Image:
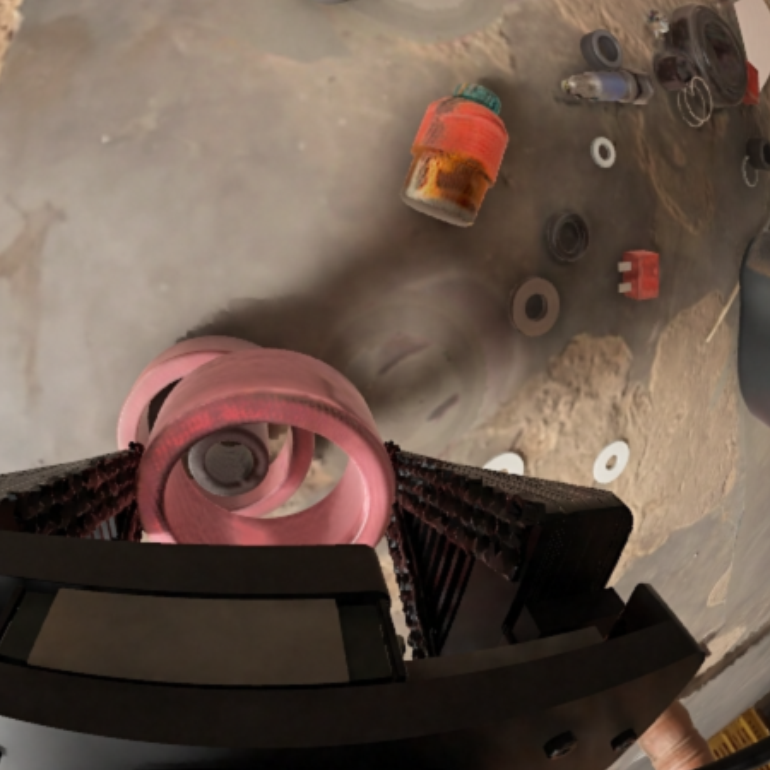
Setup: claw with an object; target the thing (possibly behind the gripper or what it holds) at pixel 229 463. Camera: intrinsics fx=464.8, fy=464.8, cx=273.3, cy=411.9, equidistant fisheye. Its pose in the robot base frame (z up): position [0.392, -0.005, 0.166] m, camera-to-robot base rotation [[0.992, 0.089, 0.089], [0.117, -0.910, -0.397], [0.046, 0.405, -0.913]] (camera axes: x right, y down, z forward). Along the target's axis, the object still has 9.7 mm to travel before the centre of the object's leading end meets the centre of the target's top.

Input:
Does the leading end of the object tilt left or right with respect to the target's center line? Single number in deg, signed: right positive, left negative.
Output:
+1
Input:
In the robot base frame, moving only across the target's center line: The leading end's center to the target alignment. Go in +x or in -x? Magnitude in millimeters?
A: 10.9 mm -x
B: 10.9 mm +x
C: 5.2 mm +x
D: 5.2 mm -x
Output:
A
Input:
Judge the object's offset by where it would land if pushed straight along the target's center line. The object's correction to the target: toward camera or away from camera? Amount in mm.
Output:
Away from camera, 9.8 mm.
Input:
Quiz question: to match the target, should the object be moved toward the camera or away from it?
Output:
Away from it
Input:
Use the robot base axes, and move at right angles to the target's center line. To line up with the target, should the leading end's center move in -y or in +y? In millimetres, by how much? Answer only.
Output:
10.7 mm -y
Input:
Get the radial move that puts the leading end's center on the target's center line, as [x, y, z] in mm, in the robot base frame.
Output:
[-10.9, -10.7, 0.0]
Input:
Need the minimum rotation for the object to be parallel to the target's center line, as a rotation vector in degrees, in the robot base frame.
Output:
[-5, 1, 0]
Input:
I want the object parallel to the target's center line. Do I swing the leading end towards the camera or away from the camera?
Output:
away
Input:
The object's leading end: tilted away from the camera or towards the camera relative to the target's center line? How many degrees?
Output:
5 deg towards
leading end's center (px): (264, 452)
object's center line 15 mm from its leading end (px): (265, 481)
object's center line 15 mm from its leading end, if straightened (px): (266, 477)
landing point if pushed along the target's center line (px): (264, 438)
